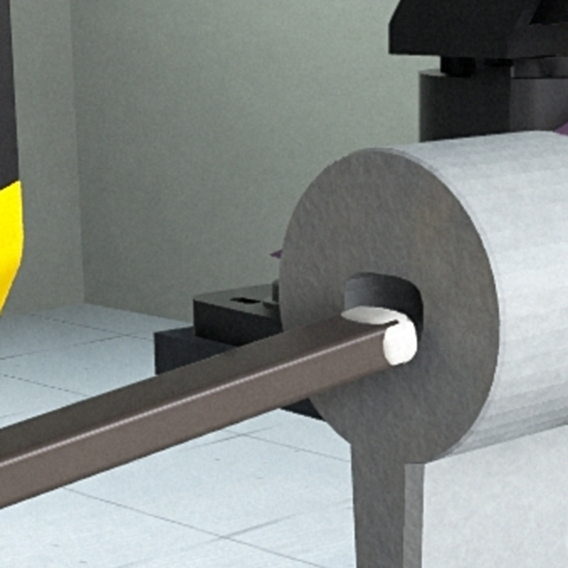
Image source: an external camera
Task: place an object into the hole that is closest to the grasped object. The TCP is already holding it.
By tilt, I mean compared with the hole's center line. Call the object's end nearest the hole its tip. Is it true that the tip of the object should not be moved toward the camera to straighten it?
Yes

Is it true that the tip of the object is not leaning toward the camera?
No

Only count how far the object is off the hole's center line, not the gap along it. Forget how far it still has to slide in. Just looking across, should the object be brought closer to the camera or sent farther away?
farther away

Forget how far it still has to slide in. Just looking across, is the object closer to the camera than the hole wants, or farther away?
closer

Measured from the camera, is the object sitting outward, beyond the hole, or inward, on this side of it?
Inward

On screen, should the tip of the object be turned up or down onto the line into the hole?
down

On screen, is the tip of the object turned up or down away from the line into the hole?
up

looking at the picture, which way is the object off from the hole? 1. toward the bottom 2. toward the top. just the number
1
